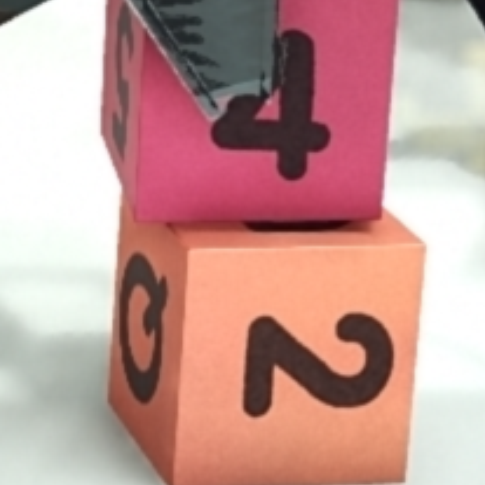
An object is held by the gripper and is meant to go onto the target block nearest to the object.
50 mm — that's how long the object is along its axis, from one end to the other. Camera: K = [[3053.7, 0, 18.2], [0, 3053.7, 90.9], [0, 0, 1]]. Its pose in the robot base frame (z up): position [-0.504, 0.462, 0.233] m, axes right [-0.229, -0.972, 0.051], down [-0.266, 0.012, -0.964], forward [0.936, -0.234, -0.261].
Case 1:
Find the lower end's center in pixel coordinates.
(236, 175)
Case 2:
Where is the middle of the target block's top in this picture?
(270, 207)
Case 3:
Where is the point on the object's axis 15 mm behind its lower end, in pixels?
(240, 106)
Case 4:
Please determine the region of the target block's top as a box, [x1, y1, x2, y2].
[119, 169, 429, 249]
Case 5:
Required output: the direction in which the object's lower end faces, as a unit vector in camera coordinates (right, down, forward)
[-0.03, 0.94, 0.34]
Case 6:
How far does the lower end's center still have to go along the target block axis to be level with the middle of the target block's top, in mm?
3.9 mm
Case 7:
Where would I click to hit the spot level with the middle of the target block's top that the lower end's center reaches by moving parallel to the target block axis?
(234, 193)
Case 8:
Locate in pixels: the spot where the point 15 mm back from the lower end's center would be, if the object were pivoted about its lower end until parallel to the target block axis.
(241, 105)
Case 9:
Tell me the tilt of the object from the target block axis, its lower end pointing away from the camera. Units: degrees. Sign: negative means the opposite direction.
5
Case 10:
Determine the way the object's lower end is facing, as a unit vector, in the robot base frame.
[0.08, -0.04, -1.00]
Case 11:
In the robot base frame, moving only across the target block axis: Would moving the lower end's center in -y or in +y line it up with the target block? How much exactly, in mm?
-y, 4.4 mm
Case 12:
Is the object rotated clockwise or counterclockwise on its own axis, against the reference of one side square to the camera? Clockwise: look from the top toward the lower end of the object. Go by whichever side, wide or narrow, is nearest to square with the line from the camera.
Counterclockwise
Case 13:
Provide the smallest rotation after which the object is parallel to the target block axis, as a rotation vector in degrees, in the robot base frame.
[2, 5, 0]
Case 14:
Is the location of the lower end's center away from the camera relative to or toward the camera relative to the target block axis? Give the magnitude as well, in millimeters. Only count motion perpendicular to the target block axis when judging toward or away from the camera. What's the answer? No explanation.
Away, 7.9 mm
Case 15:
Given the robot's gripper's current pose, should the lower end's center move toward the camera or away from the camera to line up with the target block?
Toward
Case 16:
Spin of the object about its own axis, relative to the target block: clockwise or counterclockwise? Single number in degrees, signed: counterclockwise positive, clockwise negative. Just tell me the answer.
-7
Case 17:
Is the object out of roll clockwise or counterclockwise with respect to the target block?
Clockwise
